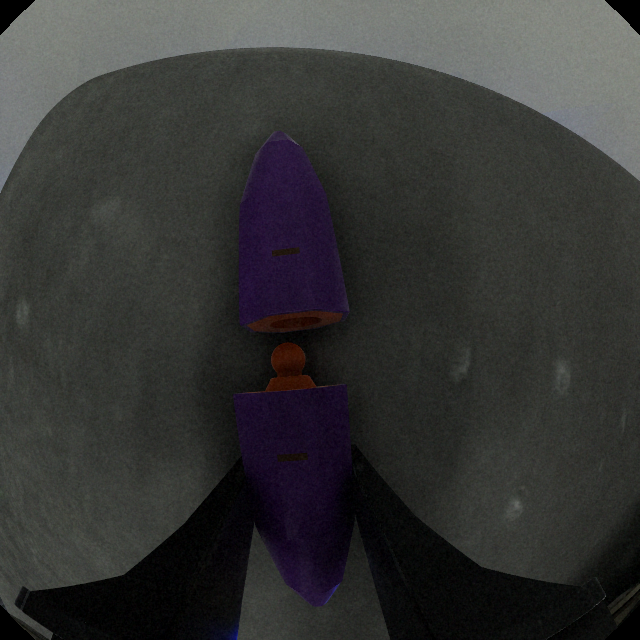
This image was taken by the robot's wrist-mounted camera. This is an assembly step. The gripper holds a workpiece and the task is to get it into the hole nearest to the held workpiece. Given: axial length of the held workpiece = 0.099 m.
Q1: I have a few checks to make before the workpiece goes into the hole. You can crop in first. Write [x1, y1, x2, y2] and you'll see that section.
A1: [220, 300, 390, 470]
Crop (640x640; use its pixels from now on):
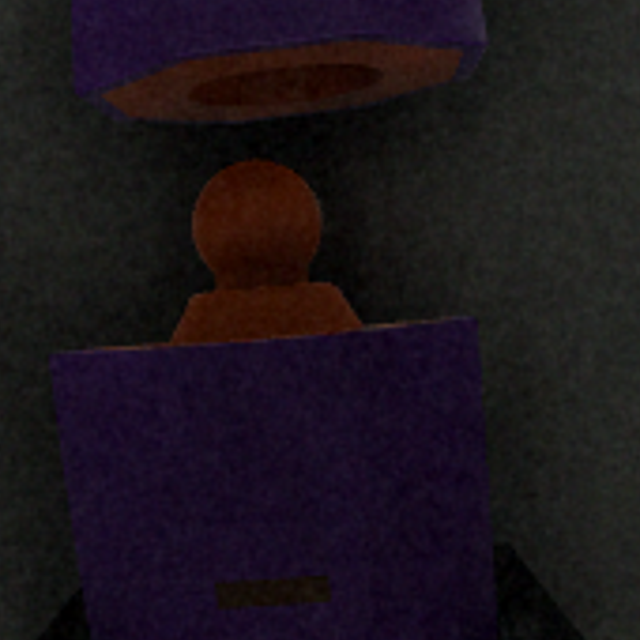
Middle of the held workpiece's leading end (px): (251, 161)
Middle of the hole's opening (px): (285, 85)
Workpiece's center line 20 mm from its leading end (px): (272, 395)
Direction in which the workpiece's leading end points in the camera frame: [-0.10, -0.97, 0.21]
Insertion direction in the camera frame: [-0.12, -0.98, 0.17]
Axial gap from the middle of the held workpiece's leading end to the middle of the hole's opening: 6.2 mm
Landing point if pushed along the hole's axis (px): (243, 89)
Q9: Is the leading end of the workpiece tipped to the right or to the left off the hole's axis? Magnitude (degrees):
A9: Right, 1.5°
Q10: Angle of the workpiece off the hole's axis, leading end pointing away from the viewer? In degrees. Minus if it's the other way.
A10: 2.2
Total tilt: 2.7°
